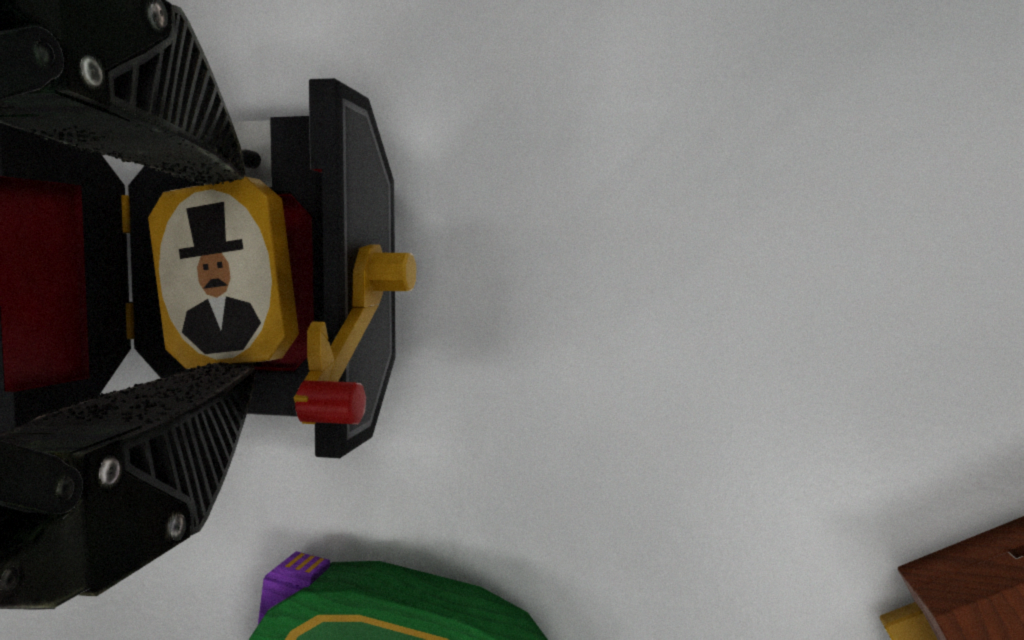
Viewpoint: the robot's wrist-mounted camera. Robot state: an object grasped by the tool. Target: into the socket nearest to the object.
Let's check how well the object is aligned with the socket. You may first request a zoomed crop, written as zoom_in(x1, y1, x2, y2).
zoom_in(80, 140, 450, 510)
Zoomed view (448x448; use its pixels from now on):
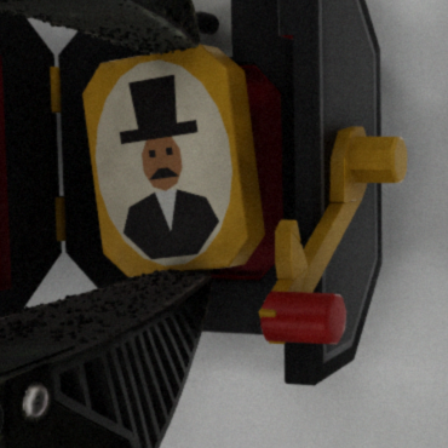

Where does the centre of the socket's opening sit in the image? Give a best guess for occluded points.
(202, 173)

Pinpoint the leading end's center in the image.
(183, 163)

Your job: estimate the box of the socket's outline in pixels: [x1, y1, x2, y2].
[124, 63, 282, 280]

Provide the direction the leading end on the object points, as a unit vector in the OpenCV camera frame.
[0.28, -0.06, 0.96]

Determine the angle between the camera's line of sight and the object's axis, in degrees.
37

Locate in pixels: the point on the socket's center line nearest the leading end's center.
(181, 174)

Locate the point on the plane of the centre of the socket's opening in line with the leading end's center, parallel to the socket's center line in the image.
(203, 162)

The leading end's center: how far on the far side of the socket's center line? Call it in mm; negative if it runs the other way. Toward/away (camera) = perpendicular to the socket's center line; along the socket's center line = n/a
-0.5

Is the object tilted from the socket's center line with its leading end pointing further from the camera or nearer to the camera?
nearer

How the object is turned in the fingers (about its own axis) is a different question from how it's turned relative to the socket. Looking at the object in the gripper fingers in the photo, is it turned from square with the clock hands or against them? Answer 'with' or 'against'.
against

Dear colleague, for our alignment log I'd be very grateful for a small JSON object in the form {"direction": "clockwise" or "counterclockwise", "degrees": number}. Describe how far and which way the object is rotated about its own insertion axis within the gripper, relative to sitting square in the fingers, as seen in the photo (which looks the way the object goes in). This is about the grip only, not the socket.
{"direction": "counterclockwise", "degrees": 6}

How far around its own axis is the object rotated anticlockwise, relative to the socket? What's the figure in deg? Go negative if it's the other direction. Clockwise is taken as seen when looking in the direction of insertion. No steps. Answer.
8
